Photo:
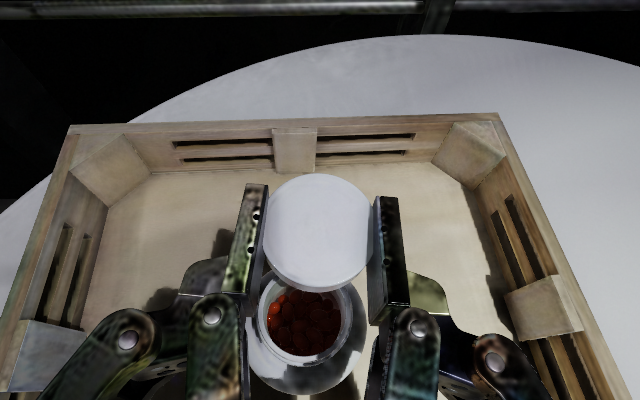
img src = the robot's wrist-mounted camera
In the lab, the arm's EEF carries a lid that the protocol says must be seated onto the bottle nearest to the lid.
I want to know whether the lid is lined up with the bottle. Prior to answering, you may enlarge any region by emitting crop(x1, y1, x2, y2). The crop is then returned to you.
crop(150, 80, 470, 400)
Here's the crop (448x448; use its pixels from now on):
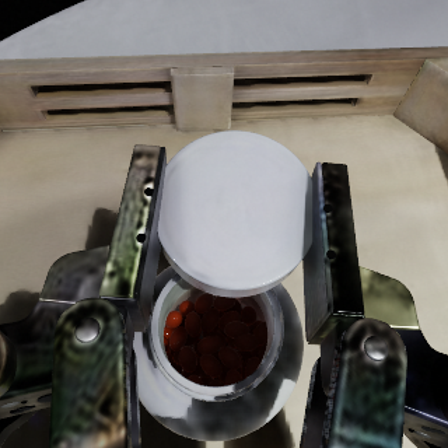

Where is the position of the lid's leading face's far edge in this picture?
(241, 149)

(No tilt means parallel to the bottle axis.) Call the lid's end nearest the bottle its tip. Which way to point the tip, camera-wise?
Toward the camera.

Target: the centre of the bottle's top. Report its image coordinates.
(216, 321)

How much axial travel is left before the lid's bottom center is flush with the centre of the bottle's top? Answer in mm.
Unclear when looking along the axis: about 8 to 22 mm. A side view would settle it.

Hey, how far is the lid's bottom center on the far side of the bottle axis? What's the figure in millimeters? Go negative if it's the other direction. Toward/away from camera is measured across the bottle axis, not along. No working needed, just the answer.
23.0

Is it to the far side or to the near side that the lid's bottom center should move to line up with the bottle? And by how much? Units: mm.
Near side, 23.0 mm

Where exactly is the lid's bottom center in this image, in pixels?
(234, 218)

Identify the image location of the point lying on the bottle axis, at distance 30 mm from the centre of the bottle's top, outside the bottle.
(218, 293)

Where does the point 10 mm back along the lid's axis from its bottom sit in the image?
(236, 206)

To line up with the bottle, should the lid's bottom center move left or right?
Left

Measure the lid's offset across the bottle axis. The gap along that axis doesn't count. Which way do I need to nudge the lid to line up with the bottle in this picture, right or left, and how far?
Left, 1.7 mm

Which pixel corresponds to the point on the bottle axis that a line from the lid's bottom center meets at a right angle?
(217, 307)

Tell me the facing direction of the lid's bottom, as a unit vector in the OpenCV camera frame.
[-0.07, 0.39, 0.92]

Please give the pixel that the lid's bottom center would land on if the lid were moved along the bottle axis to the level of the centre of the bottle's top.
(231, 240)
